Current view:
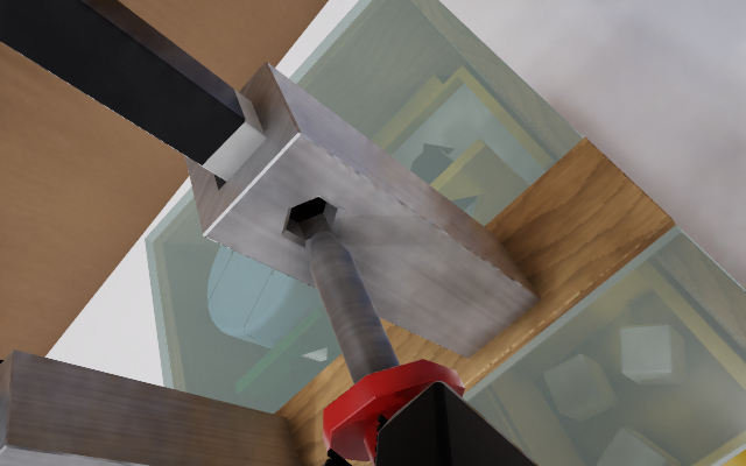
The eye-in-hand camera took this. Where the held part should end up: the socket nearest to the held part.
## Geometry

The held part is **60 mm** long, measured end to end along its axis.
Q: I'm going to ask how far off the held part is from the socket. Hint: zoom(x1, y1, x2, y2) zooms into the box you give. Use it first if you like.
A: zoom(170, 120, 460, 410)
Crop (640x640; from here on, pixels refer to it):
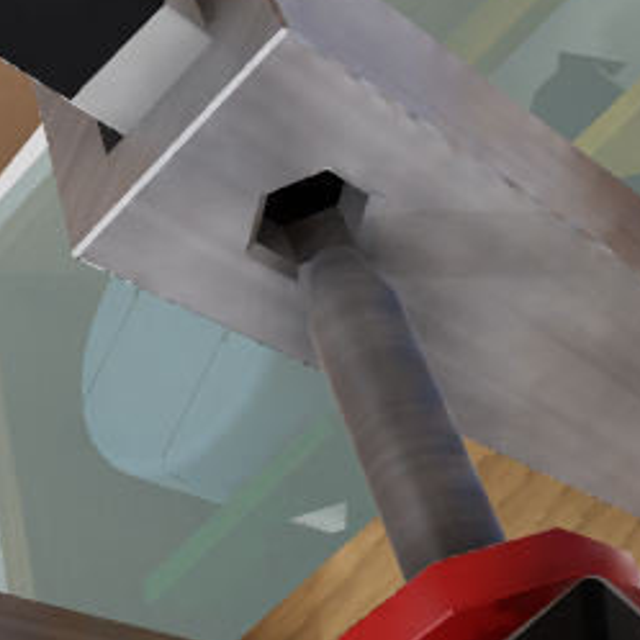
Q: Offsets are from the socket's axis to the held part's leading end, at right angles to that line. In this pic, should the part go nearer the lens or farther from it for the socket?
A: Nearer
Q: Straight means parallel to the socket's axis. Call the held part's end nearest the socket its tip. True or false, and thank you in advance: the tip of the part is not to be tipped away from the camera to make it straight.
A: False
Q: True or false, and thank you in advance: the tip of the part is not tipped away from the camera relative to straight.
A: True
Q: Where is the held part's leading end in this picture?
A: [331, 260]
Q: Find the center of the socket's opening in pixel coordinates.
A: [315, 225]
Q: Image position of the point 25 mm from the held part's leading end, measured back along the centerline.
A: [467, 589]
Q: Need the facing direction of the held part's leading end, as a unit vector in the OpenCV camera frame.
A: [-0.34, -0.70, 0.63]
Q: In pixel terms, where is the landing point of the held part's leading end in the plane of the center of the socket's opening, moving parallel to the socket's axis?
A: [323, 241]
